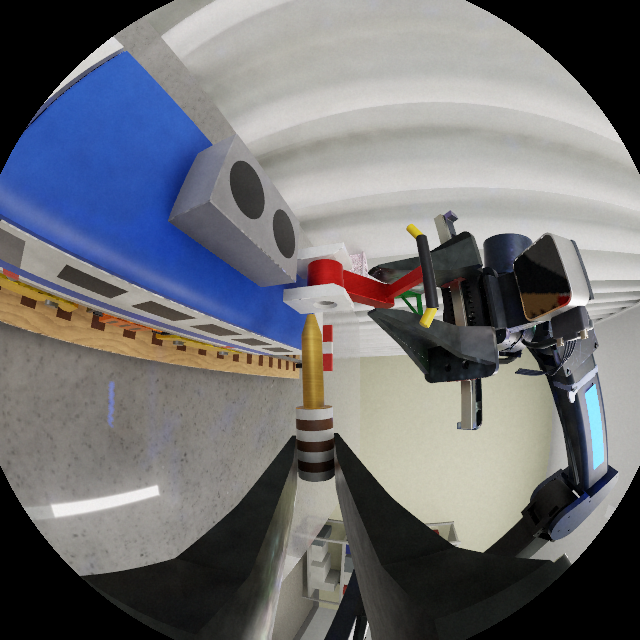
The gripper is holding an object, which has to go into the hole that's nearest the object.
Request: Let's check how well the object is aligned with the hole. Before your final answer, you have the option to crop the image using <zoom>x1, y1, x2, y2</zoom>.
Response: <zoom>210, 230, 370, 390</zoom>
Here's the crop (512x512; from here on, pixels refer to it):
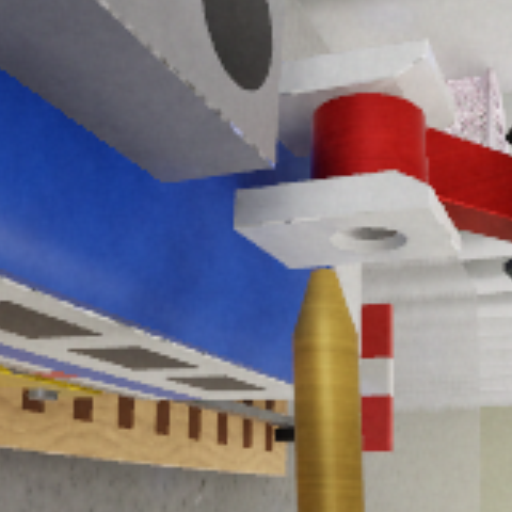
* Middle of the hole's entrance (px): [369, 239]
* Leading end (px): [323, 272]
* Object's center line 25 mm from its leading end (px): [329, 477]
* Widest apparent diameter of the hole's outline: 68 px
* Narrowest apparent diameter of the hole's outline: 21 px
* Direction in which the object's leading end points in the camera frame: [-0.04, -0.97, 0.25]
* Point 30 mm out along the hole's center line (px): [363, 442]
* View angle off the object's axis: 74.5 deg
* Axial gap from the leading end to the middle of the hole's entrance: 10 mm
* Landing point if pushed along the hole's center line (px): [326, 194]
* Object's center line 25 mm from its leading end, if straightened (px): [315, 477]

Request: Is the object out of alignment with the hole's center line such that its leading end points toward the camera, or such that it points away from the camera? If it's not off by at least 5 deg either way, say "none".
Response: none

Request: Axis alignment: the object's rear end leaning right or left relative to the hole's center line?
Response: Right

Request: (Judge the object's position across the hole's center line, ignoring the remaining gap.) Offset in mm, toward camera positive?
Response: 18 mm

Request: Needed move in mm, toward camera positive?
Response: -18 mm

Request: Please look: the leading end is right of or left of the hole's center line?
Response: Left

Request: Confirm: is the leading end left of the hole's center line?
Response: Yes
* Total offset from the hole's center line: 19 mm
